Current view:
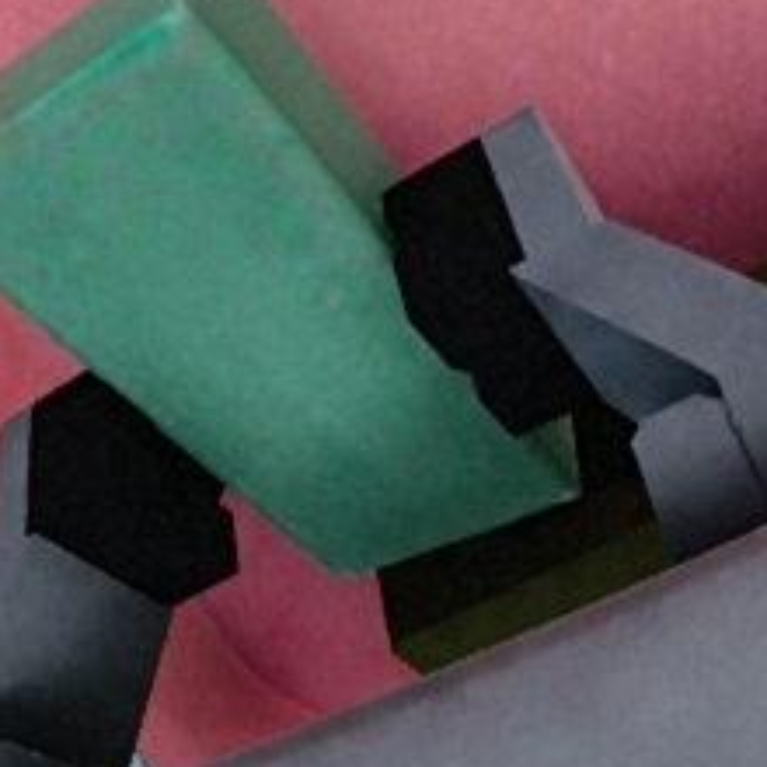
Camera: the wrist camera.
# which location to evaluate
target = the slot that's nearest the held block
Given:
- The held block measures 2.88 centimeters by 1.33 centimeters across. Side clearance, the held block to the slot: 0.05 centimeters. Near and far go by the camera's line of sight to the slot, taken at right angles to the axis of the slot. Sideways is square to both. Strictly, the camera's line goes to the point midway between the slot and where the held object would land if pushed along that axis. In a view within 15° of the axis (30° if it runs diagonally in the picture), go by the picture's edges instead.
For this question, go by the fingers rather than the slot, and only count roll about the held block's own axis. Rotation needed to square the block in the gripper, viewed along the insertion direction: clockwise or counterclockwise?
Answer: Counterclockwise

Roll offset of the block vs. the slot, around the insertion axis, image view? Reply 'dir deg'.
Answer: cw 9

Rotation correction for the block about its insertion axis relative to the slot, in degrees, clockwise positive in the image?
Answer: -9

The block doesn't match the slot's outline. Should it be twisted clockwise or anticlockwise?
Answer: anticlockwise

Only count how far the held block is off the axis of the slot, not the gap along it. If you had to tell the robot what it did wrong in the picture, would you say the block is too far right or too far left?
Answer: I'd say it's too far left.
